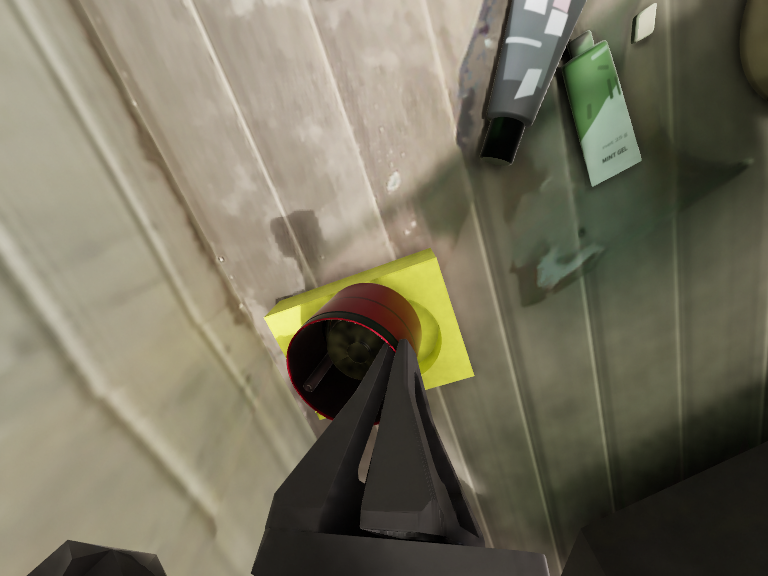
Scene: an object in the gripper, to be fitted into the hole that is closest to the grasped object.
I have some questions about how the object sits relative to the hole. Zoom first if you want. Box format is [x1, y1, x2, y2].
[260, 180, 530, 450]
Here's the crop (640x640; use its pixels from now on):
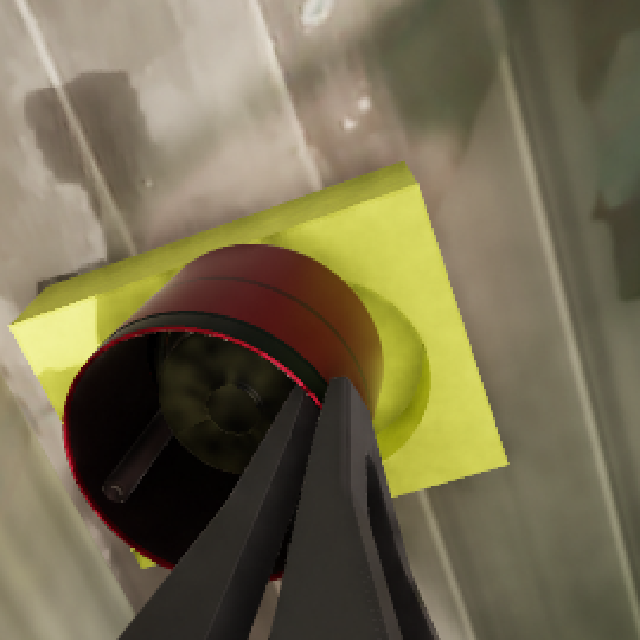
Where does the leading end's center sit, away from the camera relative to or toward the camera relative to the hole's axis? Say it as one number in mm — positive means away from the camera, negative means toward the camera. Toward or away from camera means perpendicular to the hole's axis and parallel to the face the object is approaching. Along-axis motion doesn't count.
-14.0
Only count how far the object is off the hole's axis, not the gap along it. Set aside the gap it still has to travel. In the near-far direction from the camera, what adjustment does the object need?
Move it farther from the camera.
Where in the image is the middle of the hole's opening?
(315, 384)
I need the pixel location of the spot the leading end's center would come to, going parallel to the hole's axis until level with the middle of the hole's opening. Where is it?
(268, 338)
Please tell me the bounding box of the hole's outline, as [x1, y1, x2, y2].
[201, 278, 430, 479]
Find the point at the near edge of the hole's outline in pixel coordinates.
(323, 277)
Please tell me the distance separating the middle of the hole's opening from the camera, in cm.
21.3 cm
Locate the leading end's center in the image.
(266, 353)
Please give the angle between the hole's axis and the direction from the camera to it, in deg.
30 deg
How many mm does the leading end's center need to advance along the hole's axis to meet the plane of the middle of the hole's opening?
9.4 mm
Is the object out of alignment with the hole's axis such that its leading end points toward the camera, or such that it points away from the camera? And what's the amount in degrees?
toward, 2 deg
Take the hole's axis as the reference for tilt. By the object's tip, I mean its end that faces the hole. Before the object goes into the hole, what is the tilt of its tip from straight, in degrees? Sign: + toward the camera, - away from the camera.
+2°
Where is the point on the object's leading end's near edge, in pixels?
(270, 242)
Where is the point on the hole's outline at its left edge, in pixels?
(201, 376)
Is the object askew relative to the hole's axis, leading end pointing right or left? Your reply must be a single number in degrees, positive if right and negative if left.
13
